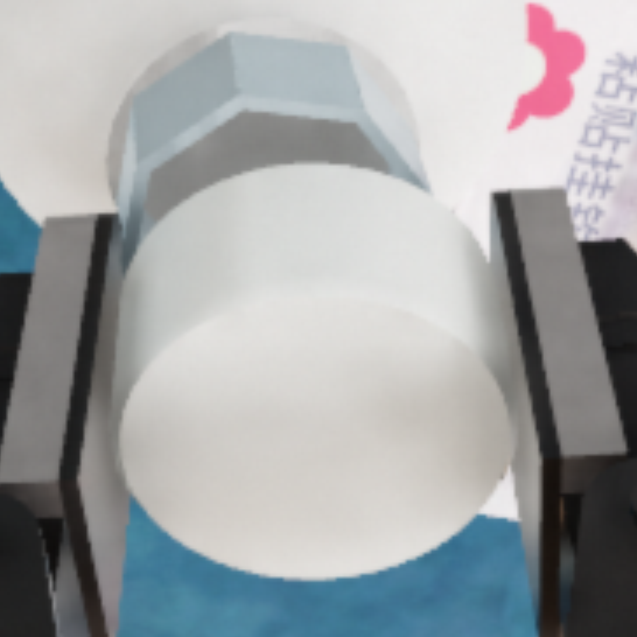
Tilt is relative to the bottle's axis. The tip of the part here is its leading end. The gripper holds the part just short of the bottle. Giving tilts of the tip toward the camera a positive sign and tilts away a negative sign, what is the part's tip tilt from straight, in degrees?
+6°
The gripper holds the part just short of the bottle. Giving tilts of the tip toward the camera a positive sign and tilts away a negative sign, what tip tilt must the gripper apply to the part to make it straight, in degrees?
-6°
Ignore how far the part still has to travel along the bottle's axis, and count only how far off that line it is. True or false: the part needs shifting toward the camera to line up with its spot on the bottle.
True
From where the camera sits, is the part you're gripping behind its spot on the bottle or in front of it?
Behind
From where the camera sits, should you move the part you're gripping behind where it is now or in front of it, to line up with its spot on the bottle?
In front
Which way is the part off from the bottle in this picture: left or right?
right
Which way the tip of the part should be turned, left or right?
It should be turned to the left.
